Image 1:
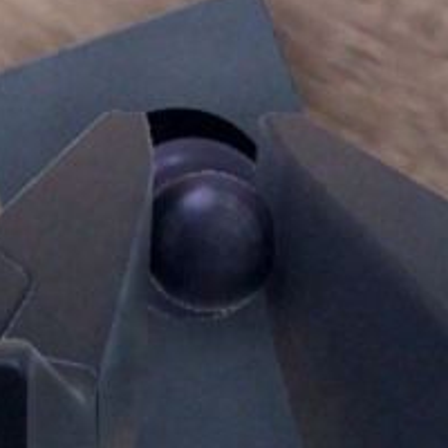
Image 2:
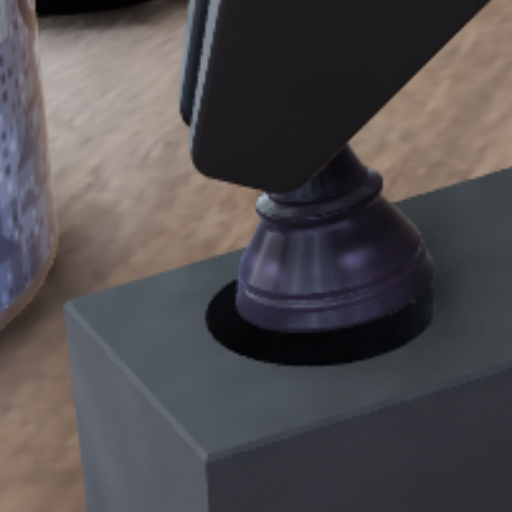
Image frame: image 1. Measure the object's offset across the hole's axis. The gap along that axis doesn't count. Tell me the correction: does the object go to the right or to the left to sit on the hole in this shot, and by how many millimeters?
To the left, 1.7 millimeters
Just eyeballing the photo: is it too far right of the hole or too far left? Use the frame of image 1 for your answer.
It's too far right.
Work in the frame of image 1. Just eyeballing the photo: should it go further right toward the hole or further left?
It should go further left.
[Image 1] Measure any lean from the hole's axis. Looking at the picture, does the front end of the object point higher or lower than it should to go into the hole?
lower
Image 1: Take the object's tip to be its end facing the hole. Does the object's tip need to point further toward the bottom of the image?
No
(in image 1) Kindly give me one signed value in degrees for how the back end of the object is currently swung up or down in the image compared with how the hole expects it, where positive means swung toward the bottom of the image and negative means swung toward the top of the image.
-7°
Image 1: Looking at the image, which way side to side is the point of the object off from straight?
Left
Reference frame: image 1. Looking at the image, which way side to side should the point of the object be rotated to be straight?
Right
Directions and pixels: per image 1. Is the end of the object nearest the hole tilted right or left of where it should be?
left
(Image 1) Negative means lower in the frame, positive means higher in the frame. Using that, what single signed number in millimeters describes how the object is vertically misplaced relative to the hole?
-1.8 mm
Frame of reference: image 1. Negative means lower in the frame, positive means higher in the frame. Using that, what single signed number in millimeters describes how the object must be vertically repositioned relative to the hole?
+1.8 mm
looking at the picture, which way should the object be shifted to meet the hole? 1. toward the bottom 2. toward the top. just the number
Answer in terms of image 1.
2
